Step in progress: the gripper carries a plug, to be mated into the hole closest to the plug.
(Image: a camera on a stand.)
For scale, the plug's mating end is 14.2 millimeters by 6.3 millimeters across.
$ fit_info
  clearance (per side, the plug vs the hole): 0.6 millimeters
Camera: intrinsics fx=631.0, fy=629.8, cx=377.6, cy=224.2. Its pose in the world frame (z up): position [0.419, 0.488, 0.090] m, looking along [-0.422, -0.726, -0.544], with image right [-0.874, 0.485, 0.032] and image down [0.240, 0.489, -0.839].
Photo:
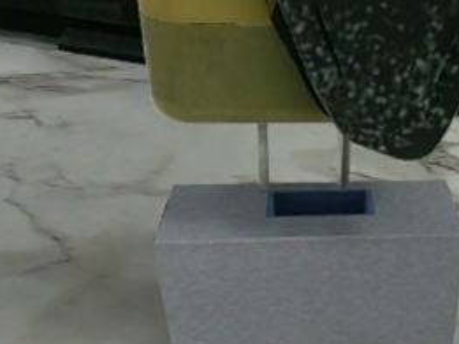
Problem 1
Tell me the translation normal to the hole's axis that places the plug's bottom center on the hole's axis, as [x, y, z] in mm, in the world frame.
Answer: [-1.5, 3.2, 0.0]
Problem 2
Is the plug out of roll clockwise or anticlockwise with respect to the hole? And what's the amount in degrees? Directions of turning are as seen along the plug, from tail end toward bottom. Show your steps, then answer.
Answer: Across its bottom, its midline runs from [259, 189] to [346, 186]
Matched to the hole, that would run from [259, 187] to [346, 188]
So it's rolled about 4° anticlockwise
Final answer: Anticlockwise, 4°
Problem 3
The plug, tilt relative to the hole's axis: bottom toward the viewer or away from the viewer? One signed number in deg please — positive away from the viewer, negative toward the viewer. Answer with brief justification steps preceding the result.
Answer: Bottom at [303, 187]
10 mm back along its center line: [303, 131]
If it were straight, that would be at [301, 132]
The difference has a component of 0.4 px away from the viewer
At about 2.7 px/mm, that's 0.4 / 2.7 = 0.1 mm
Its tail end leans asin(0.1 / 10) = 1° that way, so its bottom points toward the viewer
Final answer: -1
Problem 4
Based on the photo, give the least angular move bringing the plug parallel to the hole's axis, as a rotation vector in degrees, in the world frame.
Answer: [0, 2, 0]
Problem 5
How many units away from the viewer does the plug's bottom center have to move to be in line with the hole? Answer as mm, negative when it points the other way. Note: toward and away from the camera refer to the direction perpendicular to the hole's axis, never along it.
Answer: -2.3
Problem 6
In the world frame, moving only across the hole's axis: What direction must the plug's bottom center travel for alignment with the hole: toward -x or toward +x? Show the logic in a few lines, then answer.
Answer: Move to the right ≈ 2.6 mm, along [-0.92, 0.39, 0.00]
Move away from the viewer ≈ -2.3 mm, along [-0.39, -0.92, 0.00]
x: 2.6 × -0.92 + -2.3 × -0.39 = -1.5 mm
Final answer: -x
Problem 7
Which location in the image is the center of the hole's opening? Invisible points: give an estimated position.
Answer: [320, 202]
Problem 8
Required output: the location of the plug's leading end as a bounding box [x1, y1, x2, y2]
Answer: [259, 179, 348, 197]
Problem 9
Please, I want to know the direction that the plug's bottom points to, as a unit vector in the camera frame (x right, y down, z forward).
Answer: [-0.07, 0.85, 0.53]
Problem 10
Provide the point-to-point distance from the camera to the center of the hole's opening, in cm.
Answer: 10.3 cm
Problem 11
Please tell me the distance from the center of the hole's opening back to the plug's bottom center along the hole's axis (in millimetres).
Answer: 1.6 mm
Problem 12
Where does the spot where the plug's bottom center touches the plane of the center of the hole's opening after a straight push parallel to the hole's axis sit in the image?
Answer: [303, 196]
